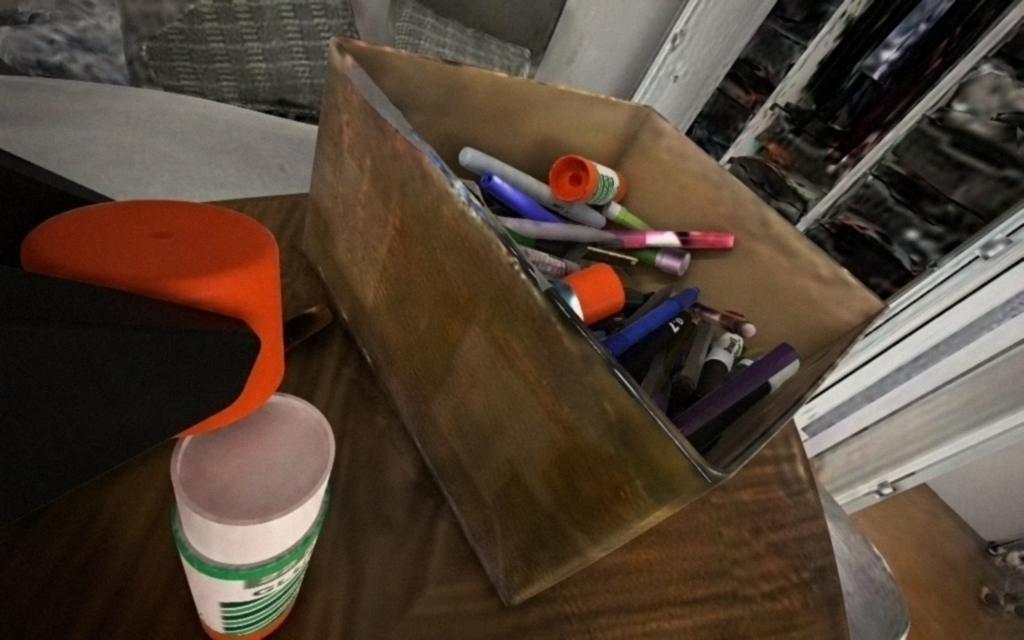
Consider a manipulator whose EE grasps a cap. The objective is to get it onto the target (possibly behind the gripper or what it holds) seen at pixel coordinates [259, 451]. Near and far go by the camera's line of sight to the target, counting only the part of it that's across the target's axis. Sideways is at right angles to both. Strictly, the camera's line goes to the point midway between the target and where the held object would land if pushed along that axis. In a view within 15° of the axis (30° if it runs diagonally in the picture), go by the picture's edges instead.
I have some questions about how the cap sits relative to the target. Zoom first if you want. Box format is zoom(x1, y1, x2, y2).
zoom(0, 100, 490, 590)
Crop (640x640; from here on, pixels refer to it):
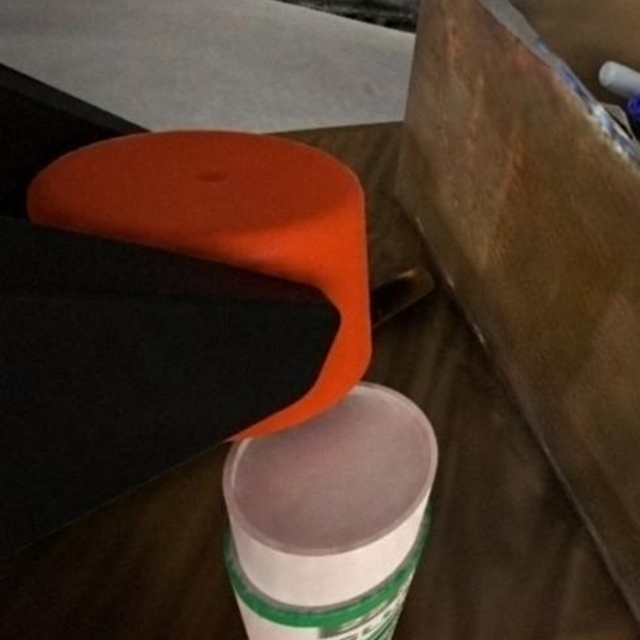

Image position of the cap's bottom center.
(247, 358)

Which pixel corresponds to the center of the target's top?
(339, 459)

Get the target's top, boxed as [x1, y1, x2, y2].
[222, 380, 437, 557]

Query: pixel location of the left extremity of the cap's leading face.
(96, 376)

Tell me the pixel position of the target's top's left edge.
(221, 480)

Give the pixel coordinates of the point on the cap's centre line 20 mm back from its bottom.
(219, 206)

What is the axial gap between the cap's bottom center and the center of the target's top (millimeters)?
7 mm

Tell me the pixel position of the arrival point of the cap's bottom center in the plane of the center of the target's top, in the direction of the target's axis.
(252, 391)

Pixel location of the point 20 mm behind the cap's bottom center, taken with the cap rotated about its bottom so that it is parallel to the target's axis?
(231, 239)

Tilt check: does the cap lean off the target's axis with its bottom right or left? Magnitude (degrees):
Right, 3°

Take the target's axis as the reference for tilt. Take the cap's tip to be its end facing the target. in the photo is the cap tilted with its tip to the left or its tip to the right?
right

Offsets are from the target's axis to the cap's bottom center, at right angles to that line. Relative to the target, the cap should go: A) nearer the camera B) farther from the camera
A

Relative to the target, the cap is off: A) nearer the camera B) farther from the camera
B

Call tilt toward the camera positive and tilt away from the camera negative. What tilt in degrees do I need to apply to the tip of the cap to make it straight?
-15°

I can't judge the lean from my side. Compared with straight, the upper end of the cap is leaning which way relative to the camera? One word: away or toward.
away

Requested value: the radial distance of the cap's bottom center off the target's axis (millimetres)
14 mm

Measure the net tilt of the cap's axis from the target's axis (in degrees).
16°
